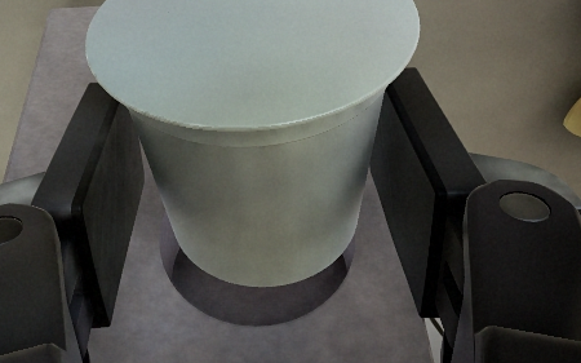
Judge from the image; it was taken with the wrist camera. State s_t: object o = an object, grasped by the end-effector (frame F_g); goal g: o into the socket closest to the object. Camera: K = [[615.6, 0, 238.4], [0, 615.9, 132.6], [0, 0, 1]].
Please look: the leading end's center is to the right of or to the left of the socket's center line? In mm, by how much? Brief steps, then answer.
Leading end at (264, 208), socket at (256, 231)
Gap along the axis ≈ 8.7 mm
Pushed straight in, it lands at (265, 230)
Its miss has a component of 8.5 px to the right
Scale that way ≈ 4.71 px/mm
Offset = 8.5 / 4.71 = 1.8 mm
=> 1.8 mm right

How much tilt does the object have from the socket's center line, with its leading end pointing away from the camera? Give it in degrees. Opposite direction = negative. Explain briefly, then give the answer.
If it were straight, the object would be seen about 33° from end-on
It's seen about 41° from end-on
Its back end leans 41 - 33 = 8° further from the camera, so its leading end points nearer to the camera
=> -8

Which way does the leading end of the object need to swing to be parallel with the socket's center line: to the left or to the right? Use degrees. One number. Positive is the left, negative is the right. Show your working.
Leading end at (264, 208)
30 mm back along its center line: (255, 92)
If it were straight, that would be at (260, 109)
The difference has a component of 4.1 px to the left
At about 6.01 px/mm, that's 4.1 / 6.01 = 0.7 mm
Its back end leans asin(0.7 / 30) = 1° that way, so its leading end points to the right
=> 1
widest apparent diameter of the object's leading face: 186 px
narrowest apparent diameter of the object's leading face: 143 px
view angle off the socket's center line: 31°
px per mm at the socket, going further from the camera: 4.1
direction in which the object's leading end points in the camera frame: [0.08, 0.74, 0.67]
